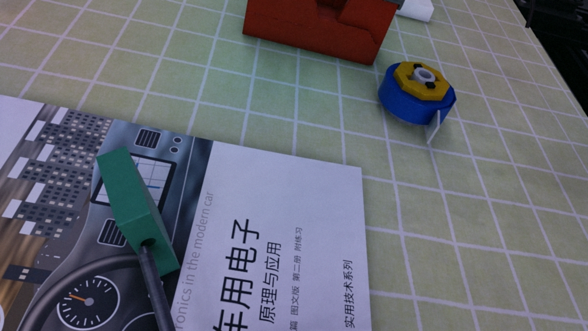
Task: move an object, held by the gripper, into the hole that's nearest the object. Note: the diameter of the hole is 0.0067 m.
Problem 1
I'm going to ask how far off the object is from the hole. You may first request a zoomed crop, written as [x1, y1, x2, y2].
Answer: [90, 220, 190, 320]
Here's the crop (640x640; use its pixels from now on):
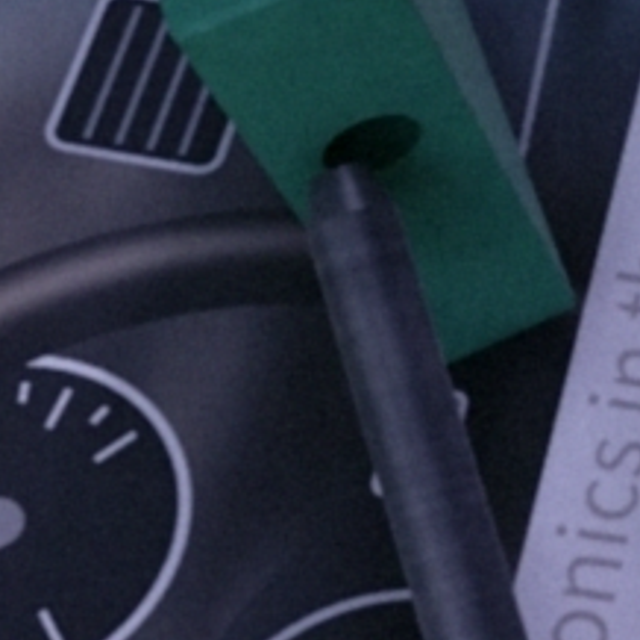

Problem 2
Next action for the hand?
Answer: Swing the object's rear end 14 degrees toward the viewer, pivoting on its leading end. Move the object 3 mm to the right and 1 mm away from the viewer. Then slide it straight in.
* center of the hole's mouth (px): [372, 145]
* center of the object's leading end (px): [338, 175]
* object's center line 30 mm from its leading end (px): [468, 610]
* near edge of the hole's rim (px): [364, 120]
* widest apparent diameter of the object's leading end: 77 px
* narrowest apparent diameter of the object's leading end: 21 px
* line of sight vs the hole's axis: 59 degrees
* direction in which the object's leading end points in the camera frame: [-0.39, -0.86, 0.34]
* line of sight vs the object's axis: 73 degrees
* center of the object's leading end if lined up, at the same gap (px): [380, 170]
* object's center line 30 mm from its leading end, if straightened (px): [471, 574]
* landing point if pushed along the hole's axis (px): [330, 149]
